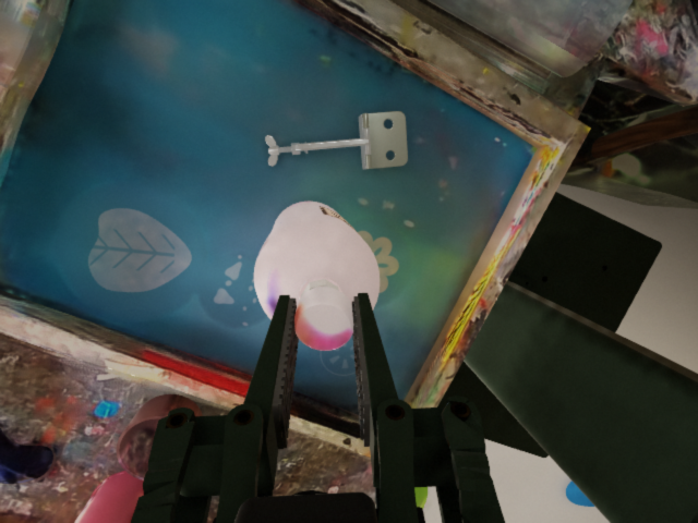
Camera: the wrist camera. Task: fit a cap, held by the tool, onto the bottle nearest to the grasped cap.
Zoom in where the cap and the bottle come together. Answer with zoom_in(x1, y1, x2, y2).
zoom_in(280, 250, 390, 360)
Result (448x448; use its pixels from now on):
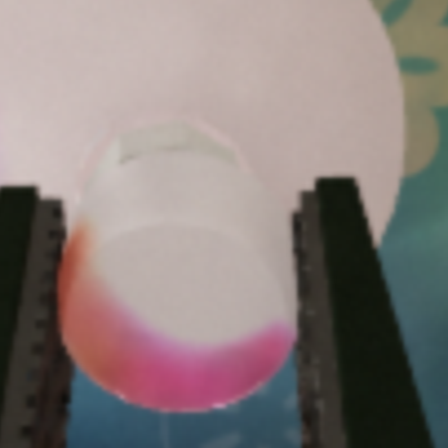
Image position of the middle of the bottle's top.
x=172, y=225
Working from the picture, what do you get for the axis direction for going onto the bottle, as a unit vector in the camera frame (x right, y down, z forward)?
[-0.13, -0.20, 0.97]
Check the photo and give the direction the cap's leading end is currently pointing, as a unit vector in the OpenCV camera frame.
[-0.04, -0.34, 0.94]
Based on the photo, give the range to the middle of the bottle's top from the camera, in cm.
21.8 cm
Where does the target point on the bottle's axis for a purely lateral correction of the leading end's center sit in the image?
x=182, y=269
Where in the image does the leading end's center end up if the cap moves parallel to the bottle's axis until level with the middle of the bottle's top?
x=171, y=209
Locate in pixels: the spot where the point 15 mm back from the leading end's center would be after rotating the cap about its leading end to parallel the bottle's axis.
x=190, y=296
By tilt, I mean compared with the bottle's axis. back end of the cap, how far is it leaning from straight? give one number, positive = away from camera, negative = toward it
+7°
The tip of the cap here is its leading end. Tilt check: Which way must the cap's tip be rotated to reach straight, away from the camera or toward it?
The tip must be rotated 7° away from the camera.
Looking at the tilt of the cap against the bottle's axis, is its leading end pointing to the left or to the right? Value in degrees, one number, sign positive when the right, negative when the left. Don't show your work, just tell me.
7
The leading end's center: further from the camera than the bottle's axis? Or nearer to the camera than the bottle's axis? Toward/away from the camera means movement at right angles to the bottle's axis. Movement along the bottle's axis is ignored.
Nearer
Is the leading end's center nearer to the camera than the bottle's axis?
Yes
